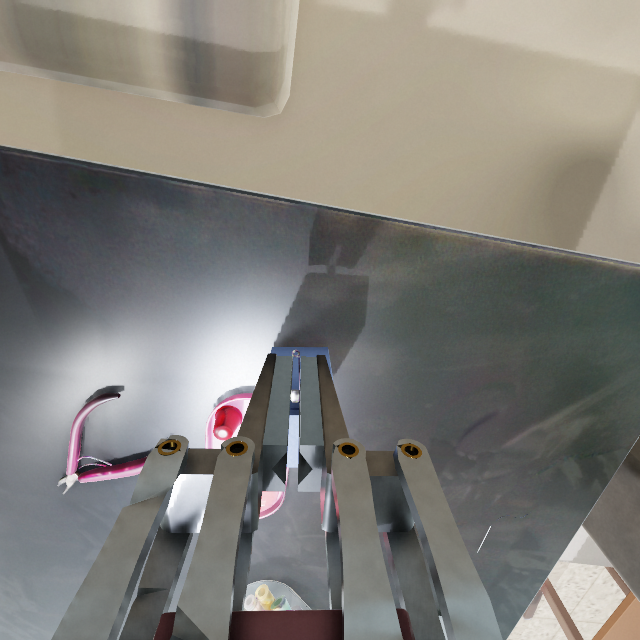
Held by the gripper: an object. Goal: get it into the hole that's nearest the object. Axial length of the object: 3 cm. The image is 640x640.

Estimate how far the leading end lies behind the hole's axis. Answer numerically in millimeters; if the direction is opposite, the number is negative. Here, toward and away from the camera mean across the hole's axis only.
2

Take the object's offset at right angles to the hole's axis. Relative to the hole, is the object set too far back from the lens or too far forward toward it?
Too far back from the lens, 2 mm.

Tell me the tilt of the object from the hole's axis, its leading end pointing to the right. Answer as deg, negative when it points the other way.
0
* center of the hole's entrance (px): (295, 408)
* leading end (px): (295, 402)
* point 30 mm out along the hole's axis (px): (296, 356)
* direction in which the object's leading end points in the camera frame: [-0.04, 0.94, 0.35]
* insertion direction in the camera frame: [-0.03, 0.93, 0.38]
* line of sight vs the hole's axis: 53°
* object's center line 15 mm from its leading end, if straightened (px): (295, 377)
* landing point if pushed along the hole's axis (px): (295, 406)
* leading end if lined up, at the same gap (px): (295, 404)
